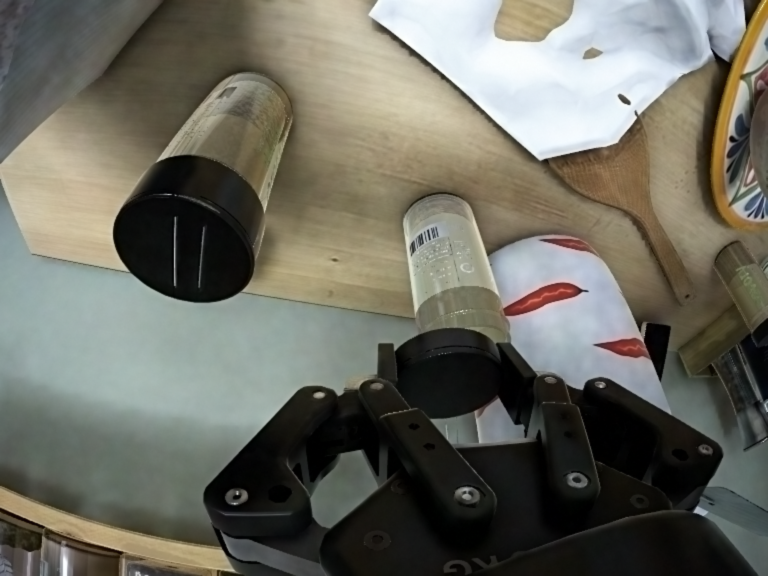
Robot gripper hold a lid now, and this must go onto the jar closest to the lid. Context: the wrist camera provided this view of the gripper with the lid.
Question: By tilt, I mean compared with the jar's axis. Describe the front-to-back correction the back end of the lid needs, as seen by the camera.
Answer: Leaning away from the camera
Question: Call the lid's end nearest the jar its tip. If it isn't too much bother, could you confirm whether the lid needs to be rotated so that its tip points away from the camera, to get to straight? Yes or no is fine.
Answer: No
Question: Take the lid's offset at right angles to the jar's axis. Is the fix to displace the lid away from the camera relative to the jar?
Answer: Yes
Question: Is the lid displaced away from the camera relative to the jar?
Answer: No
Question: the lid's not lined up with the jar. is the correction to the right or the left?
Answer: to the right
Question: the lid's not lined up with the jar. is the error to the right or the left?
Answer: to the left
